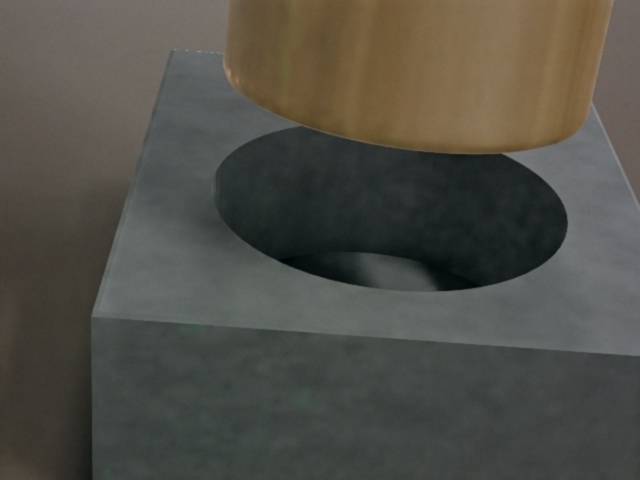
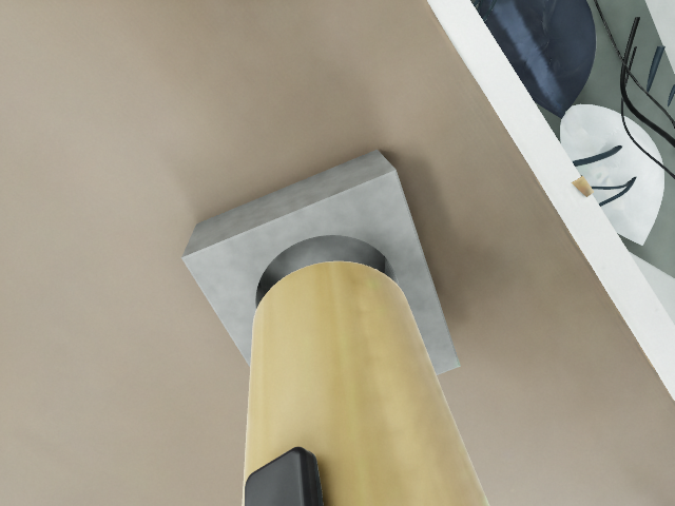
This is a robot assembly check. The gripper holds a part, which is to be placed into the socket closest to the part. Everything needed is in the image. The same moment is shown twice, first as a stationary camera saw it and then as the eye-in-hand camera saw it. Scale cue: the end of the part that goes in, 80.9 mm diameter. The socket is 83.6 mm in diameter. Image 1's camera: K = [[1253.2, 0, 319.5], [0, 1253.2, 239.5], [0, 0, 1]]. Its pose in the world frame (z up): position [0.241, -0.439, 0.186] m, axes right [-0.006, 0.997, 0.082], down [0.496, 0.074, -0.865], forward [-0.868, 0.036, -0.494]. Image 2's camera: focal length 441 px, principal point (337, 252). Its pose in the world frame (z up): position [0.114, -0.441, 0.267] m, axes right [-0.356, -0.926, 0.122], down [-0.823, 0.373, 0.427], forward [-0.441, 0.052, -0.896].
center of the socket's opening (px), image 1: (389, 196)
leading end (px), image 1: (402, 94)
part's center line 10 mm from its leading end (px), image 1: (409, 50)
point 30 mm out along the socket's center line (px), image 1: (404, 78)
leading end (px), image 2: (332, 323)
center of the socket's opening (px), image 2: (329, 301)
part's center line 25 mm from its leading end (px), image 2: (338, 359)
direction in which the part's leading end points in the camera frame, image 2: [-0.12, -0.53, 0.84]
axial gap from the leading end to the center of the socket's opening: 27.7 mm
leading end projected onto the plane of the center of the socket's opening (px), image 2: (327, 296)
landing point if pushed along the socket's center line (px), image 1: (388, 204)
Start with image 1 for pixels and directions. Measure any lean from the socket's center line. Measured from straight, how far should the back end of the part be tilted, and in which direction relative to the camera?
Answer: 6°, toward the camera
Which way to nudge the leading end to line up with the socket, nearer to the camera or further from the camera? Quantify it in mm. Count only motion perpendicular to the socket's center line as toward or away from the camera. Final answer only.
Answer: 3.9 mm further
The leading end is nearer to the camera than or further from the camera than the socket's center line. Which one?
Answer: nearer
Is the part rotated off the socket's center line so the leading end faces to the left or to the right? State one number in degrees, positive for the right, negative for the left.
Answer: -2
